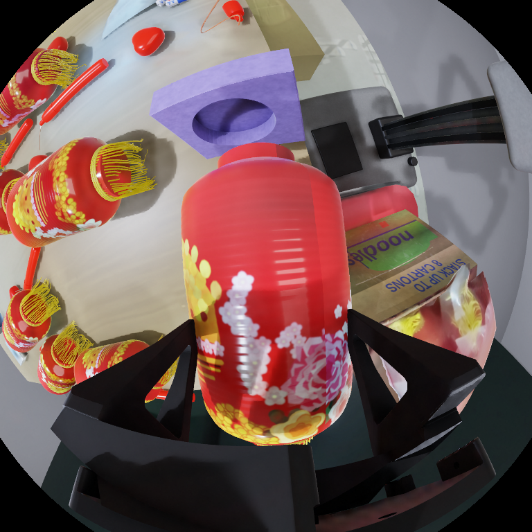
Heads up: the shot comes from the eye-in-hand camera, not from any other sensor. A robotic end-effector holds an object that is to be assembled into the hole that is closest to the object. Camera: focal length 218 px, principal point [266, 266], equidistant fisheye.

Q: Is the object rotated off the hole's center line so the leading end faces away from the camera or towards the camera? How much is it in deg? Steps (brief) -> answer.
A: If it were straight, the object would be seen about 64° from end-on
It's seen about 62° from end-on
Its tail end leans 64 - 62 = 2° towards the camera, so its leading end points away from the camera
Final answer: away, 2°
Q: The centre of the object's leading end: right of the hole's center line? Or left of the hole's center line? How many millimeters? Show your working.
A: Leading end at [256, 162], hole at [234, 125]
Gap along the axis ≈ 29.4 mm
Pushed straight in, it lands at [253, 129]
Its miss has a component of 19.4 px right
Scale that way ≈ 1.33 px/mm
Offset = 19.4 / 1.33 = 14.6 mm
Final answer: right, 14.6 mm
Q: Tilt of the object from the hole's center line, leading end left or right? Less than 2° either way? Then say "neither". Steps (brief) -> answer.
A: Leading end at [256, 162]
50 mm back along its center line: [262, 227]
If it were straight, that would be at [261, 228]
The difference has a component of 1.1 px right
At about 1.46 px/mm, that's 1.1 / 1.46 = 0.8 mm
Its tail end leans asin(0.8 / 50) = 1° that way, so its leading end points left
Final answer: neither
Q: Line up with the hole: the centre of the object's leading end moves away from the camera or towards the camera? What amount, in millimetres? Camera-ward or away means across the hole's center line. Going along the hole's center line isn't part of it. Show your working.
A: Leading end at [256, 162], hole at [234, 125]
Gap along the axis ≈ 29.4 mm
Pushed straight in, it lands at [253, 129]
Its miss has a component of 5.9 px away from the camera
Scale that way ≈ 0.71 px/mm
Offset = 5.9 / 0.71 = 8.3 mm
Final answer: towards, 8.3 mm
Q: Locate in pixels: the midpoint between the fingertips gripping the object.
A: [271, 324]
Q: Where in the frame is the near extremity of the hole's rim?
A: [231, 98]
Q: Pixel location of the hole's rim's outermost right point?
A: [276, 123]
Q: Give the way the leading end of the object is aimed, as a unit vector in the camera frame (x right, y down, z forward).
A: [-0.09, -1.00, 0.01]
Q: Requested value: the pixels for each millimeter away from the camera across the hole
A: 0.7
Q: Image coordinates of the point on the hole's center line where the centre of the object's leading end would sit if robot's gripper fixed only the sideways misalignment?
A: [235, 158]
